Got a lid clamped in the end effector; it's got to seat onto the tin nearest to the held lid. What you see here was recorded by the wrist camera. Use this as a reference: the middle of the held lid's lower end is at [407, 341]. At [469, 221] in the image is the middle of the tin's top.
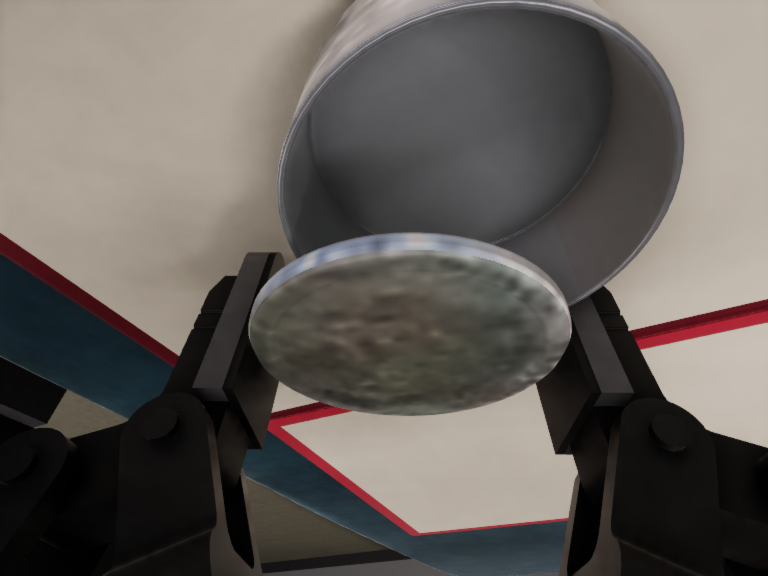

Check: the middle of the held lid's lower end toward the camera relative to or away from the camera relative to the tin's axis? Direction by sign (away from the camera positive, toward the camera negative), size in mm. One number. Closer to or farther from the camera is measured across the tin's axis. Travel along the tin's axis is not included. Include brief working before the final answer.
Leading end at [407, 341], tin at [469, 221]
Gap along the axis ≈ 2.7 mm
Pushed straight on, it lands at [406, 330]
Its miss has a component of 101.7 px away from the camera
Scale that way ≈ 3.99 px/mm
Offset = 101.7 / 3.99 = 25.5 mm
=> 25.5
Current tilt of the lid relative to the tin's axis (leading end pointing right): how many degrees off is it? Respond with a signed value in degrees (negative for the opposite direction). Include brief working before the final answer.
Leading end at [407, 341]
10 mm back along its center line: [407, 390]
If it were straight, that would be at [407, 388]
The difference has a component of 0.5 px left
At about 5.66 px/mm, that's 0.5 / 5.66 = 0.1 mm
Its rear end leans asin(0.1 / 10) = 1° that way, so its leading end points right
=> 1
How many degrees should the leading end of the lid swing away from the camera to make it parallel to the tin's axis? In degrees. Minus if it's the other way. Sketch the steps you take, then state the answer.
If it were straight, the lid would be seen about 54° from end-on
It's seen about 59° from end-on
Its rear end leans 59 - 54 = 5° away from the camera, so its leading end points toward the camera
=> 5
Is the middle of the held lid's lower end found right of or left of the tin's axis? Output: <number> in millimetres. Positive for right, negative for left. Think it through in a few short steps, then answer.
Leading end at [407, 341], tin at [469, 221]
Gap along the axis ≈ 2.7 mm
Pushed straight on, it lands at [406, 330]
Its miss has a component of 69.5 px left
Scale that way ≈ 5.83 px/mm
Offset = 69.5 / 5.83 = 11.9 mm
=> -11.9
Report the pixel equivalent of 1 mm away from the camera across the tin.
5.3
